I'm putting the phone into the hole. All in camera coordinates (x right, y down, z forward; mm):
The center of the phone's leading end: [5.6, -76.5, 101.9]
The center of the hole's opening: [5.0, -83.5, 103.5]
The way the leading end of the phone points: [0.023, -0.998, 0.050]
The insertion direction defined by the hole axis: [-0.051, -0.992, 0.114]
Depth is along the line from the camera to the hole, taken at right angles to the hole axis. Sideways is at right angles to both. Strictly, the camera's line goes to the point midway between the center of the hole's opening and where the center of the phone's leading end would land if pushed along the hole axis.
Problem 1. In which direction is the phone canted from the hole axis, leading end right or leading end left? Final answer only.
right

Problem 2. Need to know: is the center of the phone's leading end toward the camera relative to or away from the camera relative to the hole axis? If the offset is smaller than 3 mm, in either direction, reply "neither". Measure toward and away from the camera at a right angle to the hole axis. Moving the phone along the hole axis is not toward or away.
neither

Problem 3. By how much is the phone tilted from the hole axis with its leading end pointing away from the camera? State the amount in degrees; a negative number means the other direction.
-3
